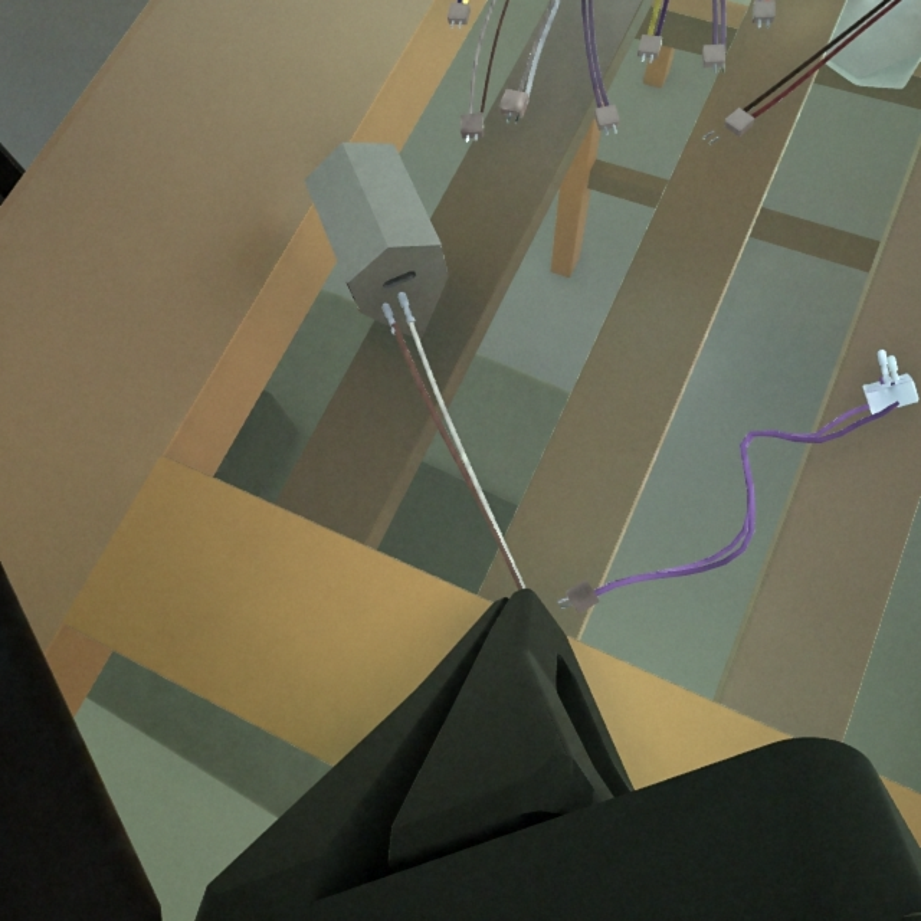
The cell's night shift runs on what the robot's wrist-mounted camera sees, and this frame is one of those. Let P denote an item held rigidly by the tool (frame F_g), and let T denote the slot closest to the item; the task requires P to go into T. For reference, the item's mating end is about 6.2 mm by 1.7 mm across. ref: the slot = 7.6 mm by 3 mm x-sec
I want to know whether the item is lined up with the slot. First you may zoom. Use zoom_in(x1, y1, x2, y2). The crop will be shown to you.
zoom_in(270, 220, 490, 440)
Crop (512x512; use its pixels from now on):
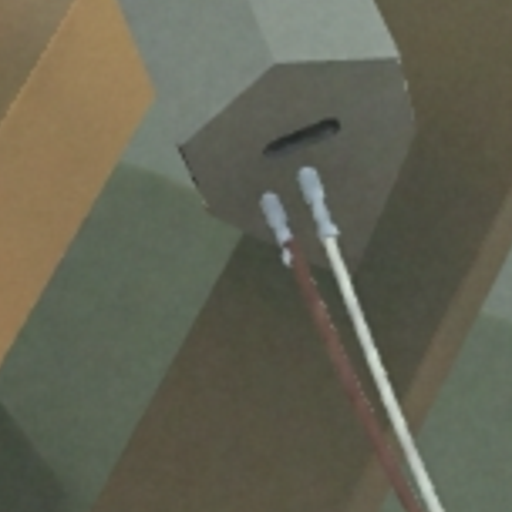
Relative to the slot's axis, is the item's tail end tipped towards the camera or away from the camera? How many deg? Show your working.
If it were straight, the item would be seen about 57° from end-on
It's seen about 61° from end-on
Its tail end leans 61 - 57 = 4° away from the camera, so its leading end points towards the camera
Answer: Away, 4 degrees
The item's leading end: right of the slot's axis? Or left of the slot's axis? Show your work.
Leading end at (285, 181), slot at (302, 139)
Gap along the axis ≈ 3.5 mm
Pushed straight in, it lands at (272, 151)
Its miss has a component of 32.3 px left
Scale that way ≈ 10.87 px/mm
Offset = 32.3 / 10.87 = 3.0 mm
Answer: Left
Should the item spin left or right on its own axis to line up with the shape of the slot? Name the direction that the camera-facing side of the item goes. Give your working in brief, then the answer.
Across its leading end, its midline runs from (261, 200) to (309, 162)
Matched to the slot, that would run from (253, 194) to (316, 168)
So it's rolled about 31° left
Answer: Right
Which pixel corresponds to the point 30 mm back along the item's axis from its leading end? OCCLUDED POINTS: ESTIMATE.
(405, 464)
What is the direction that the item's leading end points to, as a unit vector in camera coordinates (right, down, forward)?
[-0.37, -0.88, 0.29]
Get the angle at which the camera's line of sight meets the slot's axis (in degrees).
56 degrees
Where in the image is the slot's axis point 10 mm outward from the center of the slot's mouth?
(340, 224)
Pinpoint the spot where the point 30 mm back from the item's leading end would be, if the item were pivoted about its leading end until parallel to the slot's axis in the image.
(403, 454)
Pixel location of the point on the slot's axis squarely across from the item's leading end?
(315, 169)
